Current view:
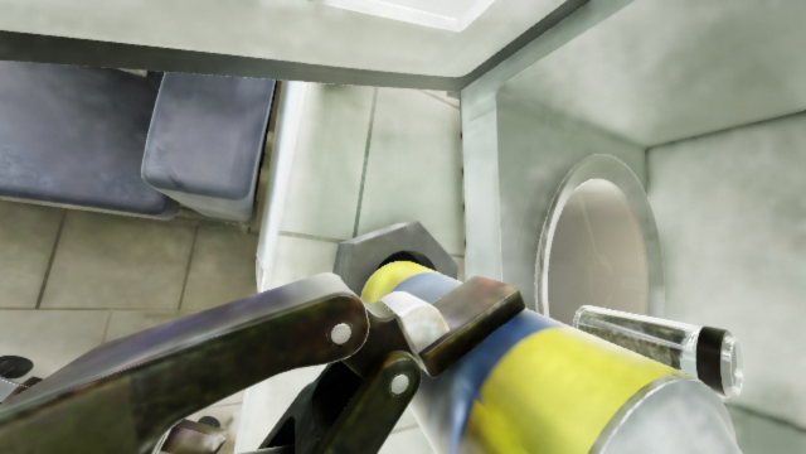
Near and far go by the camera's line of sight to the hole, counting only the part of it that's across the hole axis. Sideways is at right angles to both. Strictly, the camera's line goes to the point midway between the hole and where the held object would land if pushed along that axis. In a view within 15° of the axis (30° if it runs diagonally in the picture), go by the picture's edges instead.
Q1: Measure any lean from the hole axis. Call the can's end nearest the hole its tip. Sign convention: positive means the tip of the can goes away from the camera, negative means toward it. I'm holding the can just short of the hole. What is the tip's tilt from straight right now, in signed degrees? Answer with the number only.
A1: 7
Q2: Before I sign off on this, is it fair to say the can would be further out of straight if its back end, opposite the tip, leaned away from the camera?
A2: No
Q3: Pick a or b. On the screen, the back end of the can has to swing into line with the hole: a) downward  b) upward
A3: b
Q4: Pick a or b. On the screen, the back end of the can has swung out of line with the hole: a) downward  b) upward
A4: a
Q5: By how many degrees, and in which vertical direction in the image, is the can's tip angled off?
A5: 8° up
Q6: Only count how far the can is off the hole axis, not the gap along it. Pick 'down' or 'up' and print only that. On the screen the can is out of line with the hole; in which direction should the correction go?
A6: up
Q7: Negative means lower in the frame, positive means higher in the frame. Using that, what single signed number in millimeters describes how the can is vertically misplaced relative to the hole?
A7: -7.6 mm
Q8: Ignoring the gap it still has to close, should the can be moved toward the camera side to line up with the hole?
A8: No
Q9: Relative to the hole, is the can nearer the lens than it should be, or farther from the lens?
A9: Nearer
